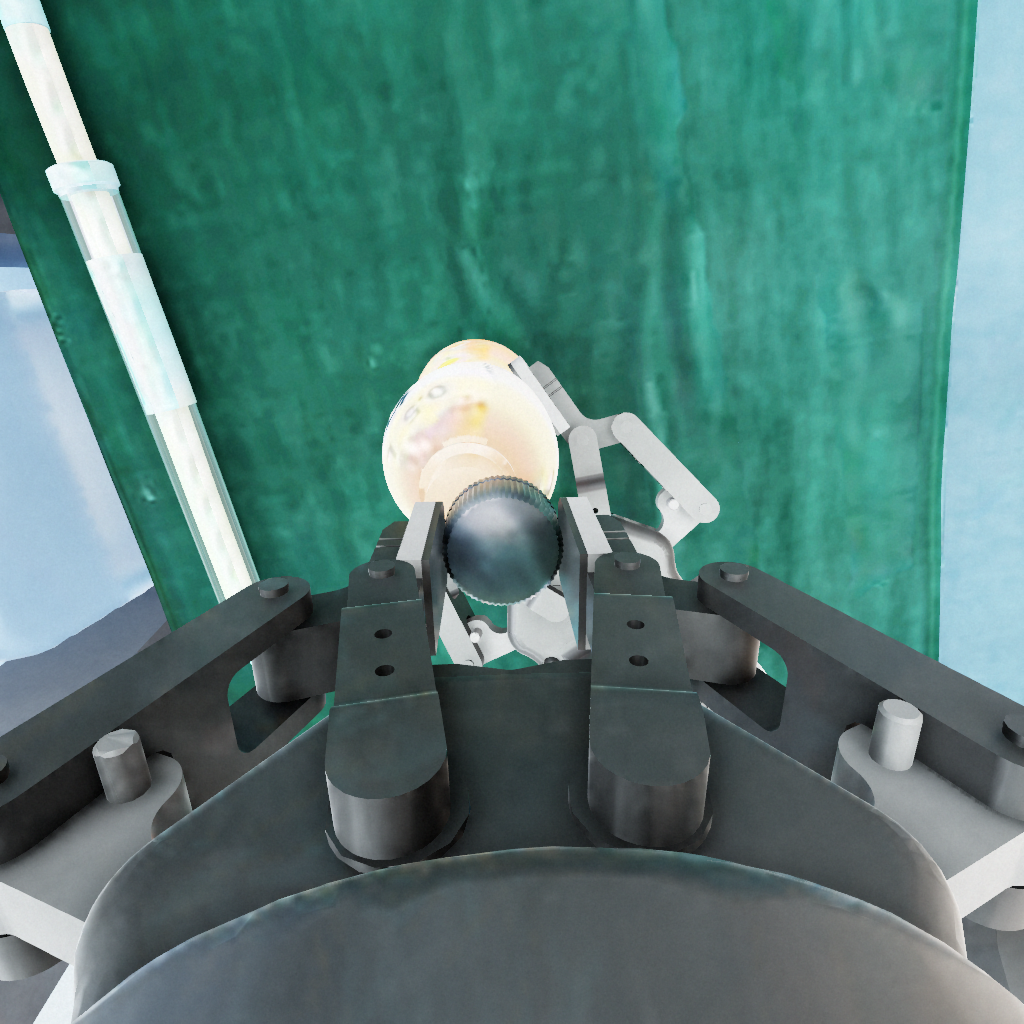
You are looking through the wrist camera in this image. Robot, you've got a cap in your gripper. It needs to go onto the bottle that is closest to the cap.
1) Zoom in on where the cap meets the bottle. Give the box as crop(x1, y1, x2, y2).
crop(380, 410, 630, 660)
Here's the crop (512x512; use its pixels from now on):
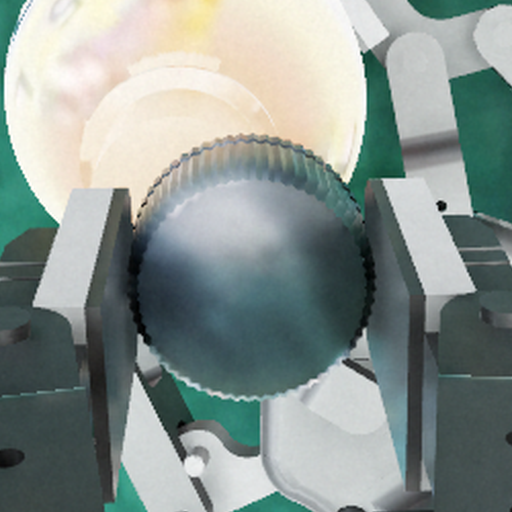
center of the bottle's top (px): [178, 201]
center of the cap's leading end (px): [249, 247]
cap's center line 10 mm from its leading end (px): [250, 271]
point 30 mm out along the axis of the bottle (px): [170, 284]
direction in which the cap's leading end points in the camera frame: [-0.04, -0.27, 0.96]
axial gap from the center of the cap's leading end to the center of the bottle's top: 18.3 mm
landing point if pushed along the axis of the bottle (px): [246, 200]
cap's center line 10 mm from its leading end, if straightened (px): [250, 277]
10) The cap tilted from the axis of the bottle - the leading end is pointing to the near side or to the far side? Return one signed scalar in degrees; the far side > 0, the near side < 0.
+4
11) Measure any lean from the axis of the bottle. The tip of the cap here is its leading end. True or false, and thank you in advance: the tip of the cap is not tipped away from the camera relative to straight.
False
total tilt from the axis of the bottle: 4°
